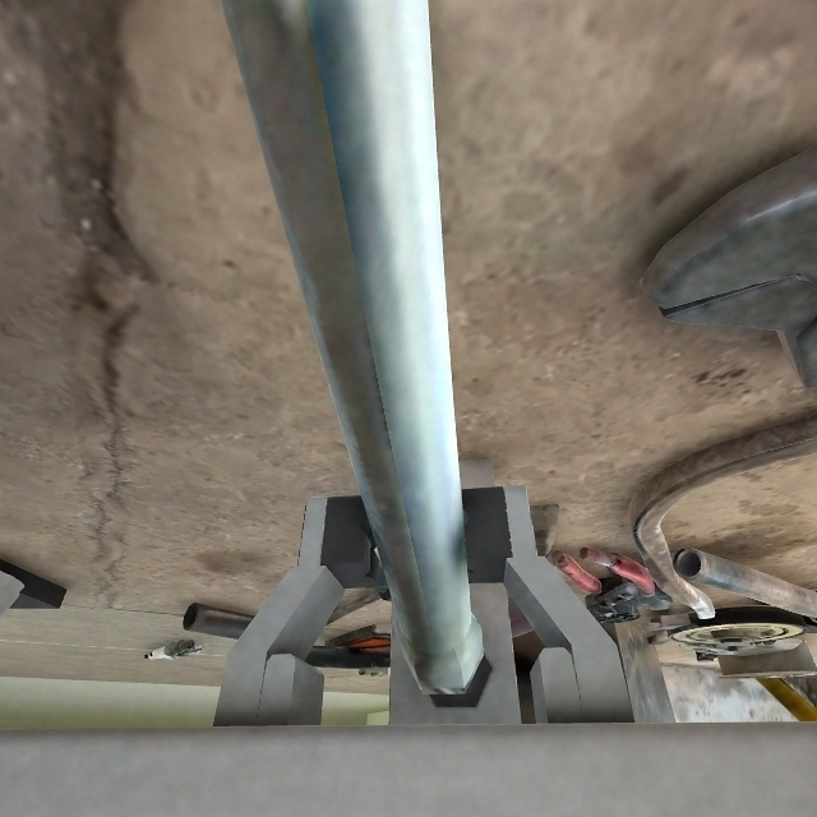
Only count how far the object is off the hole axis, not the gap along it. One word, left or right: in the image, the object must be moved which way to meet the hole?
right
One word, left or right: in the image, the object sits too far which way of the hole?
left
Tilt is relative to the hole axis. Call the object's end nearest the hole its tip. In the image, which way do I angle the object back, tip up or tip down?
Tip up
